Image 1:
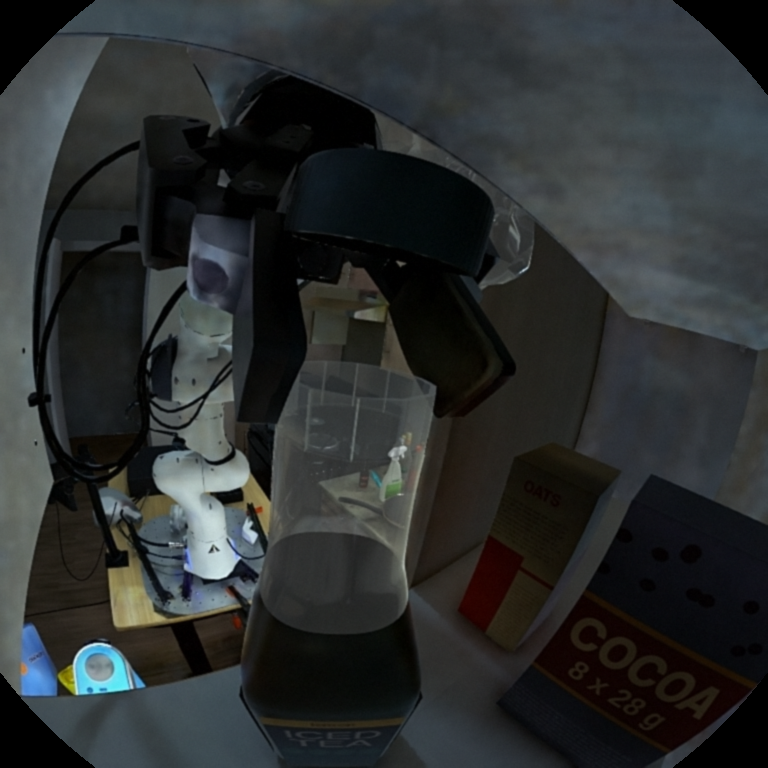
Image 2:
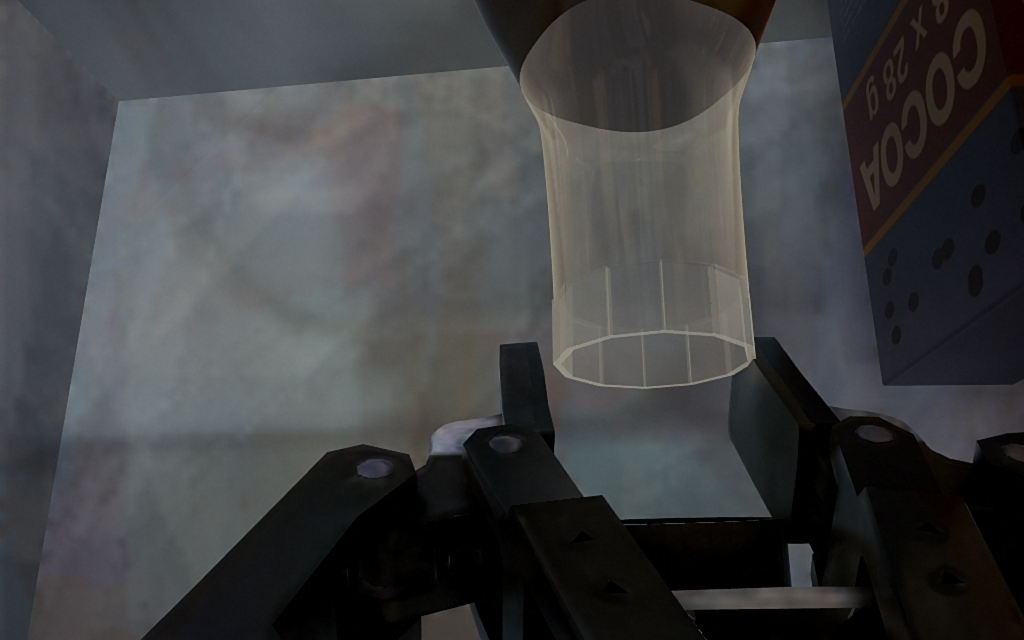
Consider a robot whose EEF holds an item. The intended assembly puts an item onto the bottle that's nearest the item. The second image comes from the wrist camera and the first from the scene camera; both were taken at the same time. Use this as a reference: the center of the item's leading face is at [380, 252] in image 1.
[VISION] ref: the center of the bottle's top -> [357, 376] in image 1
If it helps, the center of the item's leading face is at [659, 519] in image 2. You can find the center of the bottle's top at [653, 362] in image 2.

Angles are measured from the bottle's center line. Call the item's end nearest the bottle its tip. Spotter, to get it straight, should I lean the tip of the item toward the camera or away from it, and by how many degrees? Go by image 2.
Away from the camera, 8.0°

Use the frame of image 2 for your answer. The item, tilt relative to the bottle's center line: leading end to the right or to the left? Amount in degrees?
Left, 0.2 degrees

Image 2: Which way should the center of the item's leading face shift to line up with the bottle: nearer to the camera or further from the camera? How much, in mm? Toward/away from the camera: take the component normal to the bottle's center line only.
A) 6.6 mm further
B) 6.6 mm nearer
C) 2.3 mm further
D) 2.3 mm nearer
D

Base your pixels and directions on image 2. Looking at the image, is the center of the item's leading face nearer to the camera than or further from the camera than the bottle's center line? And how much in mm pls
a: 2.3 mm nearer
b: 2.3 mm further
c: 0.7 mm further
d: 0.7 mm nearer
b
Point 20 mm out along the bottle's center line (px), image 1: [370, 285]
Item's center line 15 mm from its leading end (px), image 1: [397, 185]
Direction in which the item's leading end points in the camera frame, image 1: [-0.23, 0.92, 0.32]
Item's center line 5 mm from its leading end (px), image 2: [661, 550]
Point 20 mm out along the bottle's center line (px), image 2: [659, 476]
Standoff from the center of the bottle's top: 26.9 mm
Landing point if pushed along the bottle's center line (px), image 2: [650, 366]
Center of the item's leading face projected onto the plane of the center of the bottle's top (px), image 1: [362, 378]

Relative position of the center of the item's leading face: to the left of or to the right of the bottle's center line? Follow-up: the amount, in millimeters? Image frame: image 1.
Right, 1.0 mm

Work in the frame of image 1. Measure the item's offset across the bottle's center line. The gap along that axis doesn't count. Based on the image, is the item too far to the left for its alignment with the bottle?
No
